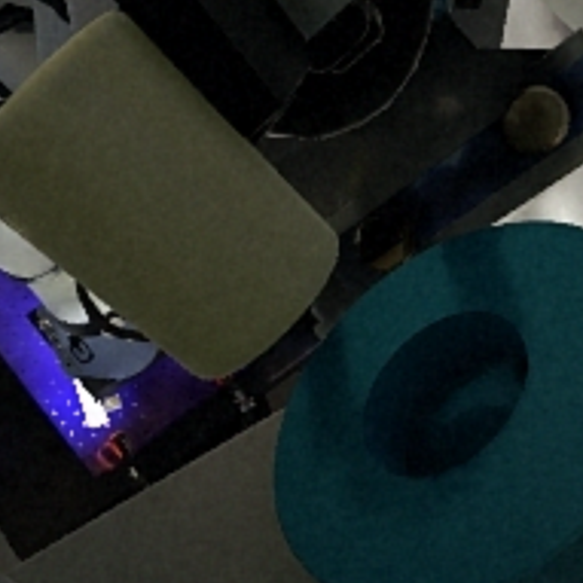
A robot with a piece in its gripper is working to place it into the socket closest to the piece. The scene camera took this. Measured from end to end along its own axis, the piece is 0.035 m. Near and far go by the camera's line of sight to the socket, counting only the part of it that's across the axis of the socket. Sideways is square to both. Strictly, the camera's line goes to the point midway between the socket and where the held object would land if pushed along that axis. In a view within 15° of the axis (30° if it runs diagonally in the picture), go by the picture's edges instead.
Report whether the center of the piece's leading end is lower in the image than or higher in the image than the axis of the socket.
lower

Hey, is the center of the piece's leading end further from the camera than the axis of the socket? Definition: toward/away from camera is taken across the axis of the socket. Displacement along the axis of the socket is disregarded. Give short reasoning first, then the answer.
Leading end at (269, 308), socket at (440, 390)
Gap along the axis ≈ 26.8 mm
Pushed straight in, it lands at (386, 413)
Its miss has a component of 22.4 px further from the camera
Scale that way ≈ 4.6 px/mm
Offset = 22.4 / 4.6 = 4.9 mm
Answer: yes

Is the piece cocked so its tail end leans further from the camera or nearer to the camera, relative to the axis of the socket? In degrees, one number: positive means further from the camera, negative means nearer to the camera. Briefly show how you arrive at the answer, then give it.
If it were straight, the piece would be seen about 61° from end-on
It's seen about 73° from end-on
Its tail end leans 73 - 61 = 12° further from the camera, so its leading end points nearer to the camera
Answer: +12

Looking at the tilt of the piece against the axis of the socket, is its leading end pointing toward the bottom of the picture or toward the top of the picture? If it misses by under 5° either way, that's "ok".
ok
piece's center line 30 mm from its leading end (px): (76, 118)
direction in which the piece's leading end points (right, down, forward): [0.63, 0.62, 0.46]
